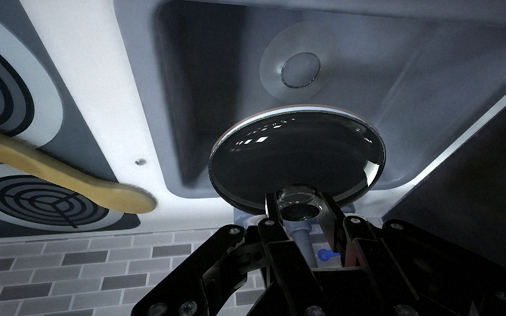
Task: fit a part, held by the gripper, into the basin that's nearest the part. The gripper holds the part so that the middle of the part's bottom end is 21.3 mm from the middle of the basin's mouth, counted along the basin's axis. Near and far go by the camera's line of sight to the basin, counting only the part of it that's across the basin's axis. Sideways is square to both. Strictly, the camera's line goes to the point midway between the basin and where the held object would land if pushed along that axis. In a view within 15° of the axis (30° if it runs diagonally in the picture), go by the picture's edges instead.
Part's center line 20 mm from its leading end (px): [296, 192]
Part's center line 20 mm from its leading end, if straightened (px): [299, 192]
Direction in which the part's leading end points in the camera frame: [-0.01, -0.79, 0.61]
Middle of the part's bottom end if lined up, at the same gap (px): [338, 150]
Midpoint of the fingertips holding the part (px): [296, 205]
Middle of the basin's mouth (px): [328, 129]
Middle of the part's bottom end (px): [292, 169]
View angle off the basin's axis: 50 degrees
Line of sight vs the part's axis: 56 degrees
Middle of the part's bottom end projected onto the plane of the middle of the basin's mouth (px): [286, 148]

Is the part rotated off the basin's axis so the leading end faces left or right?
Right

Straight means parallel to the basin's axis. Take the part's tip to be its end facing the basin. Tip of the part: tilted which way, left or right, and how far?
7° to the right

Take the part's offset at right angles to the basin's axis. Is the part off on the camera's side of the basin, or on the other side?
the other side

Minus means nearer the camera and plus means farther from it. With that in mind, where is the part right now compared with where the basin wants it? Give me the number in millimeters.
+4.5 mm
